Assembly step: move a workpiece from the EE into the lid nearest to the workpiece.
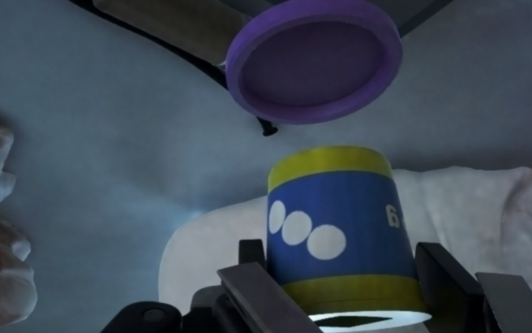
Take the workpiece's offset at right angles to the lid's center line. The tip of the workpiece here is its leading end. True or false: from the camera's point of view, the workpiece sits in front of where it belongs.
False

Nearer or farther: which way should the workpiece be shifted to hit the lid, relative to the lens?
Nearer

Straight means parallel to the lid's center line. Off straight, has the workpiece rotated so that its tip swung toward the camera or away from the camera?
Toward the camera

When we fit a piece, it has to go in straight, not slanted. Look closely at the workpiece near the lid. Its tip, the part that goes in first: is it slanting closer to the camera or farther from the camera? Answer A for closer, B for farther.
A

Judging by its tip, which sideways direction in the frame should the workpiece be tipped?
Left

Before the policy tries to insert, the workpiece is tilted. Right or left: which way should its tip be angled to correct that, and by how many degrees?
Left, 2 degrees

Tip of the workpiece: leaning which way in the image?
Right
